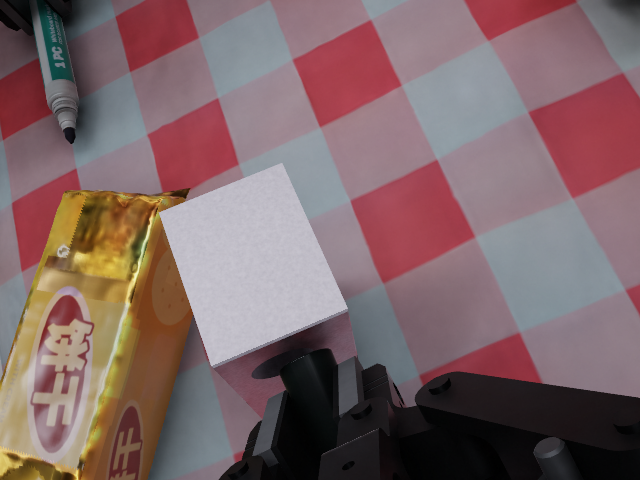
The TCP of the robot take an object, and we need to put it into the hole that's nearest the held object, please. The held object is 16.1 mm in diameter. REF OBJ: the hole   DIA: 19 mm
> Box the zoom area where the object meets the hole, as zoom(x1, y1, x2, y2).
zoom(220, 260, 410, 450)
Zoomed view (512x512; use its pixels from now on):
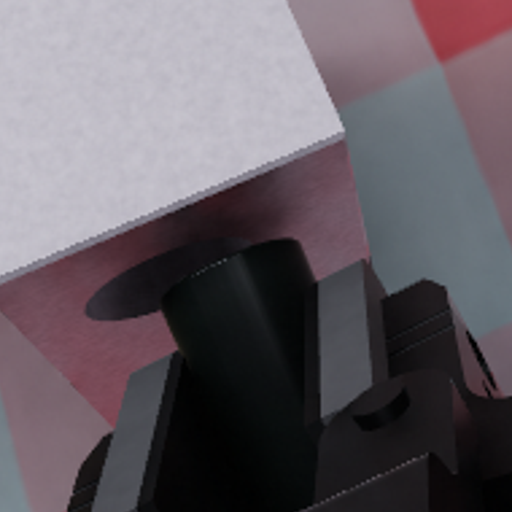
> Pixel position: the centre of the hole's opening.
[169, 280]
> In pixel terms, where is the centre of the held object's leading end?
[229, 271]
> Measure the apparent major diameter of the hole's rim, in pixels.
181 px
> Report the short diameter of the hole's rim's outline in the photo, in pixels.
53 px
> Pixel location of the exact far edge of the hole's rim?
[180, 303]
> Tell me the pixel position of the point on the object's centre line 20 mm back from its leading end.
[306, 451]
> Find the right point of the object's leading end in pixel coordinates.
[299, 240]
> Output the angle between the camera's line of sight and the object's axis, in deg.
78°
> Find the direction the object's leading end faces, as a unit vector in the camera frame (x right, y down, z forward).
[-0.40, -0.85, 0.35]
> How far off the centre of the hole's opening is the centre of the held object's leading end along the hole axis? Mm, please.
2.6 mm
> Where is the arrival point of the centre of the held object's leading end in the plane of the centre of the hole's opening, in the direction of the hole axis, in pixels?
[220, 249]
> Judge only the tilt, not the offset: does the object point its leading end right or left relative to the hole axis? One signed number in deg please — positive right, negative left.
-1
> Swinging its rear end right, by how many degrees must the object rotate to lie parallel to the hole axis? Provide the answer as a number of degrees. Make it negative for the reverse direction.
-1
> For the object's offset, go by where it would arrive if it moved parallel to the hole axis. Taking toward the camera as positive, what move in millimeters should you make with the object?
-3.2 mm
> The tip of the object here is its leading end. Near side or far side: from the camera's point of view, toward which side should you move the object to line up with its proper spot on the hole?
Far side
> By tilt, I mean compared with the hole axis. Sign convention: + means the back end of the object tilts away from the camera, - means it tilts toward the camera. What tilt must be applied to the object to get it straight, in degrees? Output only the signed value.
-4
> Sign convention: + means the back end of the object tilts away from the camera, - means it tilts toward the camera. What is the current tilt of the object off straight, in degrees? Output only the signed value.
+4
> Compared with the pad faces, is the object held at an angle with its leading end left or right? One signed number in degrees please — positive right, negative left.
0
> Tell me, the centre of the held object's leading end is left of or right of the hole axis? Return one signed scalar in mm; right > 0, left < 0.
6.1
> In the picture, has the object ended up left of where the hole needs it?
No
